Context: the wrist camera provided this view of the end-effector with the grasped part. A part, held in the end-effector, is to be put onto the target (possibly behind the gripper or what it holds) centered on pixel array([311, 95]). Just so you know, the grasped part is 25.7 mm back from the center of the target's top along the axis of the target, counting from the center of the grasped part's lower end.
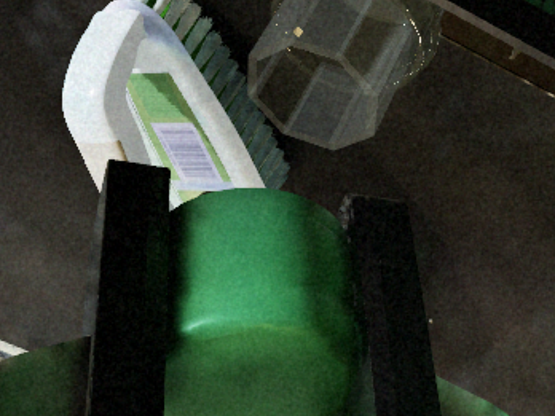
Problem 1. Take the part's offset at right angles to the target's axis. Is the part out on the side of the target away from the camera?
Yes
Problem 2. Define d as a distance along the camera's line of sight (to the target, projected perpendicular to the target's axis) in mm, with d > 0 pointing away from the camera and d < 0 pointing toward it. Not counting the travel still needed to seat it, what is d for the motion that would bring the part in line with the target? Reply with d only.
-2
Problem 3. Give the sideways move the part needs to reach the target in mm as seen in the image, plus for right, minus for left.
-3 mm
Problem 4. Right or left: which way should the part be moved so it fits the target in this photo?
left
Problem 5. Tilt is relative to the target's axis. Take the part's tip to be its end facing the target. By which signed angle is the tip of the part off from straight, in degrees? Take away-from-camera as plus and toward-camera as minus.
+8°
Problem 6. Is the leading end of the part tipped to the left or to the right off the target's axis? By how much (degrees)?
Left, 23°
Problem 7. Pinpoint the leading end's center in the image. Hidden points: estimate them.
(247, 252)
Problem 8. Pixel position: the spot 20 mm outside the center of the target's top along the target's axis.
(252, 200)
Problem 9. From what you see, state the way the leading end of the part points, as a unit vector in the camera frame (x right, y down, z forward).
[-0.04, -0.65, 0.76]
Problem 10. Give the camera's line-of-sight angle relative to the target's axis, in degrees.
49°
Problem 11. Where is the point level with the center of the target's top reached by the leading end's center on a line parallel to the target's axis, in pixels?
(322, 114)
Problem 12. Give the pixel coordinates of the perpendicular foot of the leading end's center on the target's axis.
(234, 233)
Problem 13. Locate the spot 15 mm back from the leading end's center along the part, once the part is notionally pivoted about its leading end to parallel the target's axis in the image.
(194, 351)
